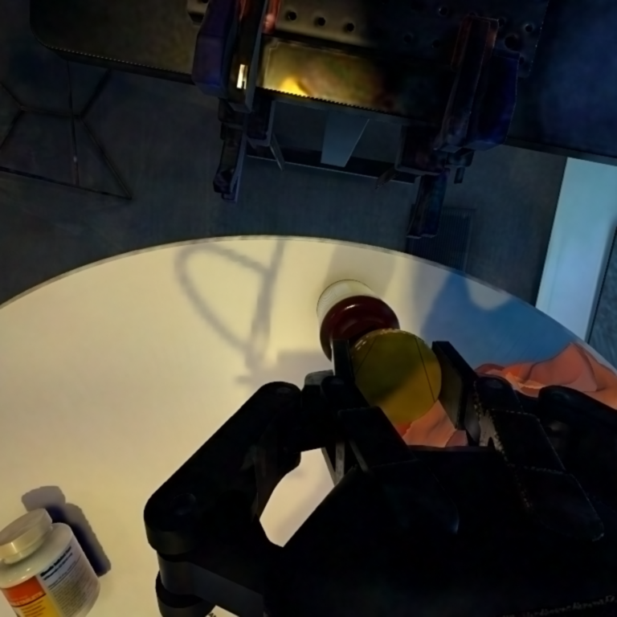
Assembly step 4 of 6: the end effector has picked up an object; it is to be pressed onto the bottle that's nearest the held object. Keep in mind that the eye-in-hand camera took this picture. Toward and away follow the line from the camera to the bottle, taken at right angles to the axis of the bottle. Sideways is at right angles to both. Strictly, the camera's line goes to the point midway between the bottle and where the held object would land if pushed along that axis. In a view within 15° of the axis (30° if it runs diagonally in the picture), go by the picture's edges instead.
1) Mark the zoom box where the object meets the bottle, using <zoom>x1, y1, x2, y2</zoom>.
<zoom>280, 270, 460, 450</zoom>
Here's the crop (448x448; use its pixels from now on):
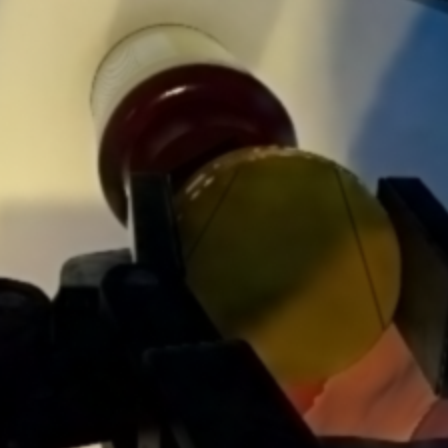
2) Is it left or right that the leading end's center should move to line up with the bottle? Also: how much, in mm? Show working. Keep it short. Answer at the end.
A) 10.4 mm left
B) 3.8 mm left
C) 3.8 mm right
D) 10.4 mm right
Leading end at [266, 252], bottle at [216, 198]
Gap along the axis ≈ 29.2 mm
Pushed straight on, it lands at [237, 201]
Its miss has a component of 17.5 px right
Scale that way ≈ 4.64 px/mm
Offset = 17.5 / 4.64 = 3.8 mm
So: B
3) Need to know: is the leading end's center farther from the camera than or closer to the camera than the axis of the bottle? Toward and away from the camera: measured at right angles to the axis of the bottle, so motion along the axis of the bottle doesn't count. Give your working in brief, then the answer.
Leading end at [266, 252], bottle at [216, 198]
Gap along the axis ≈ 29.2 mm
Pushed straight on, it lands at [237, 201]
Its miss has a component of 11.6 px farther from the camera
Scale that way ≈ 4.37 px/mm
Offset = 11.6 / 4.37 = 2.7 mm
So: Farther
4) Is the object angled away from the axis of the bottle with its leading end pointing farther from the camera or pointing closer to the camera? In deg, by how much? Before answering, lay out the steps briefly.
If it were straight, the object would be seen about 25° from end-on
It's seen about 17° from end-on
Its tail end leans 25 - 17 = 8° closer to the camera, so its leading end points farther from the camera
So: 8 deg farther
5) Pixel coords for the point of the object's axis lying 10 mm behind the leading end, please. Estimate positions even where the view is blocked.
[278, 265]
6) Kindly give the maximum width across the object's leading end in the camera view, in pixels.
217
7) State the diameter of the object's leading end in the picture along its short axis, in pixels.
212
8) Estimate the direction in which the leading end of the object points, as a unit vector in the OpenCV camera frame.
[0.01, -0.04, 1.00]
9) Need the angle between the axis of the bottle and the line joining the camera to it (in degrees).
21
